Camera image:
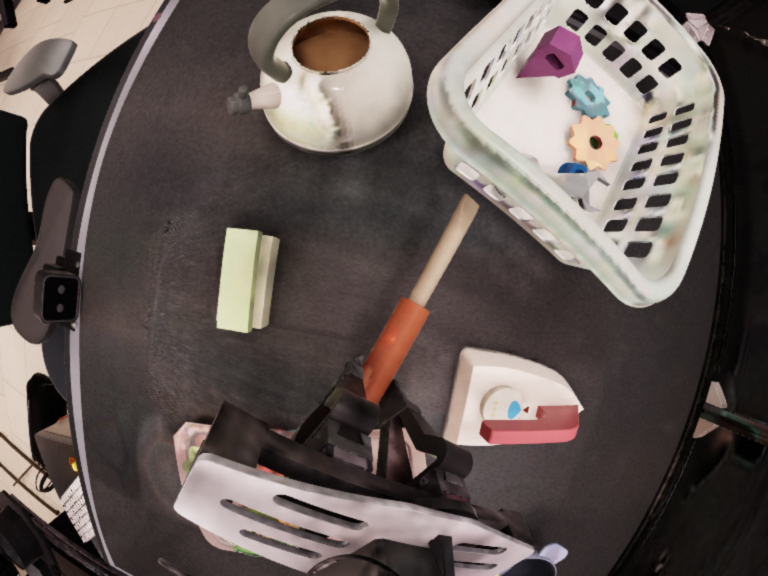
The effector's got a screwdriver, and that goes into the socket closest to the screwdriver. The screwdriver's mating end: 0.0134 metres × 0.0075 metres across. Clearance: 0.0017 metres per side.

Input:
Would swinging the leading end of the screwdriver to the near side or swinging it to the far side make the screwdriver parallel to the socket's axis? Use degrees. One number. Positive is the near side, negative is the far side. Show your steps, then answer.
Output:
If it were straight, the screwdriver would be seen about 70° from end-on
It's seen about 65° from end-on
Its back end leans 70 - 65 = 5° to the near side, so its leading end points to the far side
Final answer: 5
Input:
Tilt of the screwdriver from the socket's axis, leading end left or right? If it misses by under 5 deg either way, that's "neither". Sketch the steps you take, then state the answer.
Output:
Leading end at x=472, y=199
50 mm back along its center line: x=437, y=265
If it were straight, that would be at x=434, y=264
The difference has a component of 3.0 px right
At about 1.61 px/mm, that's 3.0 / 1.61 = 1.9 mm
Its back end leans asin(1.9 / 50) = 2° that way, so its leading end points left
Final answer: neither
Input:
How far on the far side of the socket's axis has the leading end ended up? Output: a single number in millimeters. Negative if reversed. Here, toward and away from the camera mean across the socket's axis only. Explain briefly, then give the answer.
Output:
Leading end at x=472, y=199, socket at x=554, y=61
Gap along the axis ≈ 148.6 mm
Pushed straight in, it lands at x=548, y=62
Its miss has a component of 3.0 px to the far side
Scale that way ≈ 0.81 px/mm
Offset = 3.0 / 0.81 = 3.7 mm
Final answer: 3.7
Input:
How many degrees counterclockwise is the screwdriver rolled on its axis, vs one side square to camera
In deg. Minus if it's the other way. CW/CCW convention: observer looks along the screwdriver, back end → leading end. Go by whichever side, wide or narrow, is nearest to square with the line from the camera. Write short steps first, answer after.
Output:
Across its leading end, its midline runs from x=465, y=193 to x=478, y=205
Square to the camera, that would run from x=463, y=194 to x=481, y=204
So it's rolled about 33° clockwise
Final answer: -33
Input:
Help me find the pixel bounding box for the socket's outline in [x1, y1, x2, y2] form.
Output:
[545, 53, 563, 69]
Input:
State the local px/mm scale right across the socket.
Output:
1.2
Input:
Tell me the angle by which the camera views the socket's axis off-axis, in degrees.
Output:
42
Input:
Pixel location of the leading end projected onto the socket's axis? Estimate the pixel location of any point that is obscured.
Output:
x=478, y=201
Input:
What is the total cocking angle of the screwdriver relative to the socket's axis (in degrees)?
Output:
5
